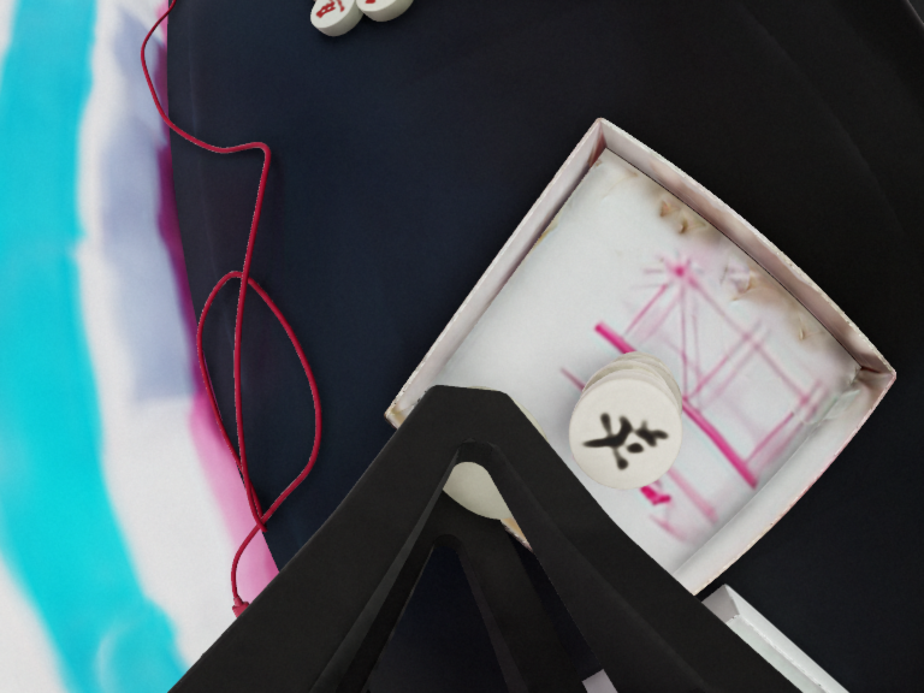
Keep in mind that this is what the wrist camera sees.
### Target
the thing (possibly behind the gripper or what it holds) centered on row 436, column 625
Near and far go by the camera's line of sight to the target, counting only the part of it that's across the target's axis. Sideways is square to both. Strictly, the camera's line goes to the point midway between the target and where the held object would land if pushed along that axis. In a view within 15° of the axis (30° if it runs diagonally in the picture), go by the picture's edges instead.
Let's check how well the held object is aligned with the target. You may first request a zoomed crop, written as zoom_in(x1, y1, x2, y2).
zoom_in(270, 40, 800, 570)
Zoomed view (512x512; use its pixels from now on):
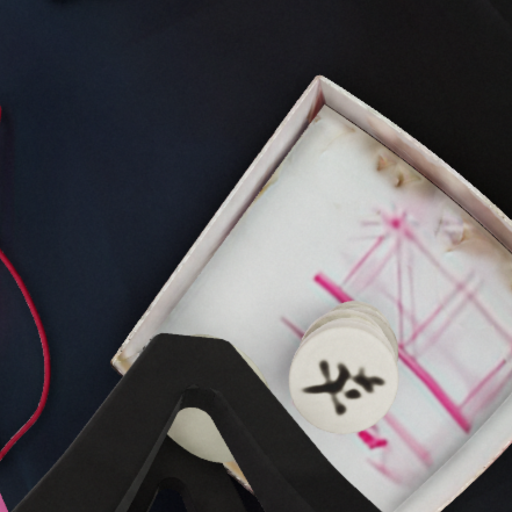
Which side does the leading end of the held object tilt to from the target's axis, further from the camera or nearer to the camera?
nearer
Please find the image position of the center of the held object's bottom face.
[220, 386]
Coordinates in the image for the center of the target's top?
[343, 383]
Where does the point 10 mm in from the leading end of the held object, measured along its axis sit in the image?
[192, 413]
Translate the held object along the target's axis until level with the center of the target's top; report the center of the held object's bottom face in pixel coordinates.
[236, 370]
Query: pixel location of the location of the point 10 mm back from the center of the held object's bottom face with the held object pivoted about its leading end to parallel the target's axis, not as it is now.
[204, 400]
